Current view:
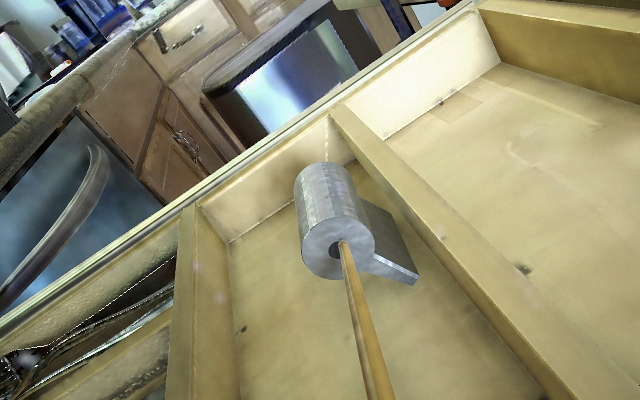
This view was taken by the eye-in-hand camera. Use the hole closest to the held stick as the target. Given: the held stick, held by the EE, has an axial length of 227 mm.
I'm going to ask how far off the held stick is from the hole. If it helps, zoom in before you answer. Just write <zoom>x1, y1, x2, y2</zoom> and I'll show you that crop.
<zoom>290, 210, 390, 310</zoom>
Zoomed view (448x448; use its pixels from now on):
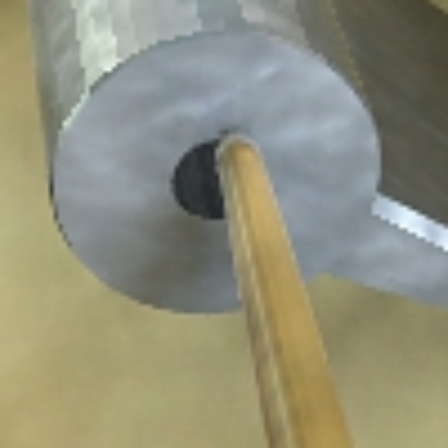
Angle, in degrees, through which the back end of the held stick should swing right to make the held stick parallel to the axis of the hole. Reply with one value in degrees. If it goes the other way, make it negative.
0
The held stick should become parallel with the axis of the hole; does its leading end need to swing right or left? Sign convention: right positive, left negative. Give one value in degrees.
0
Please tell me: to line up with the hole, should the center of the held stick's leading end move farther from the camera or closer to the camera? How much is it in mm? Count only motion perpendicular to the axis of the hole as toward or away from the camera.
4 mm farther
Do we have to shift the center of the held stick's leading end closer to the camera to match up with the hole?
No
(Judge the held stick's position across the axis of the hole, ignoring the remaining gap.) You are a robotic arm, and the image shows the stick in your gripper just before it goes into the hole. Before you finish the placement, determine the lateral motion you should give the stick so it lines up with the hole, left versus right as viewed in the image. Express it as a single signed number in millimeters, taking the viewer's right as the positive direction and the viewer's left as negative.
-2 mm
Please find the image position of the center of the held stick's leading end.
(237, 152)
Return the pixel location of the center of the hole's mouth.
(217, 179)
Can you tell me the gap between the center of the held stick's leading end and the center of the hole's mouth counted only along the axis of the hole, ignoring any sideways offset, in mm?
3
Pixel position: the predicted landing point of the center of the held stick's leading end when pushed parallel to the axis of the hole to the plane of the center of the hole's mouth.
(232, 133)
